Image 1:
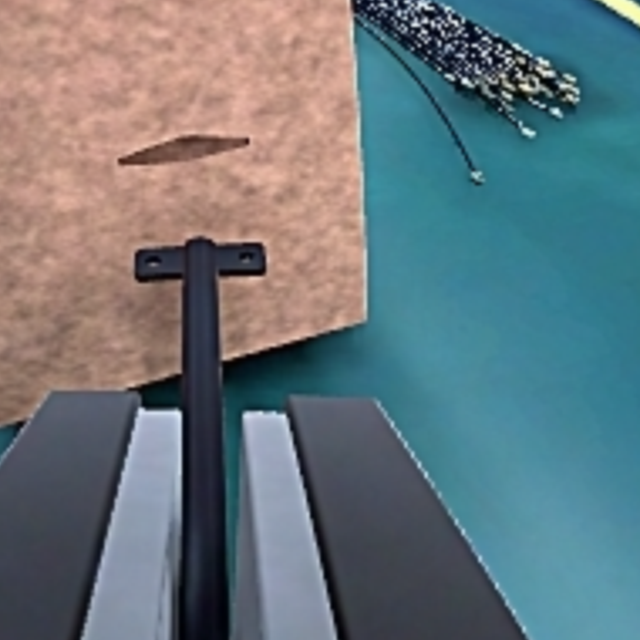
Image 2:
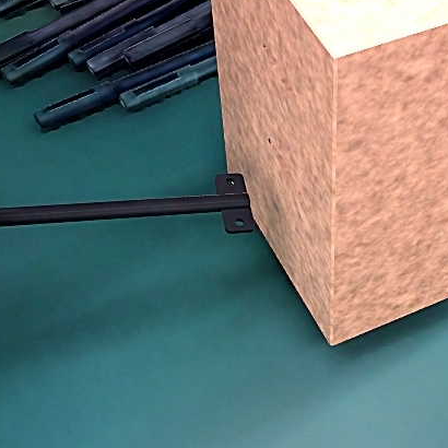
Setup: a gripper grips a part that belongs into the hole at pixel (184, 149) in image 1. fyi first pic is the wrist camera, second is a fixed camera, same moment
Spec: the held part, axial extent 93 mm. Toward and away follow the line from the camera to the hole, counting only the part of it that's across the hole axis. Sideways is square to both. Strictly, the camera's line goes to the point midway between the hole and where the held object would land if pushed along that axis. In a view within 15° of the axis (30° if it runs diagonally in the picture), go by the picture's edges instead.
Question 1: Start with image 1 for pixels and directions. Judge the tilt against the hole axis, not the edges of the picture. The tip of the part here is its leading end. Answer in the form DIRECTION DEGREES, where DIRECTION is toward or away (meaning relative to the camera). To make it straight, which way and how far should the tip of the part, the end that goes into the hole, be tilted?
toward 12
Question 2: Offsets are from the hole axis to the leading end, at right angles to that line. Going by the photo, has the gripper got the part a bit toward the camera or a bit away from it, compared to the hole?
A bit away from the camera, 10 mm.
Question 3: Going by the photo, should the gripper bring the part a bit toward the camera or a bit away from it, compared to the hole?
A bit toward the camera, 10 mm.
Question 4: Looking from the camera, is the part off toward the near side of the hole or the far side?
Far side
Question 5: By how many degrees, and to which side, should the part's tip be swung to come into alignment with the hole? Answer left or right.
10 degrees, left
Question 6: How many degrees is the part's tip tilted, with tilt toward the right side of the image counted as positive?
10°
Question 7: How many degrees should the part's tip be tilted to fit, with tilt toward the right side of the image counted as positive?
-10°
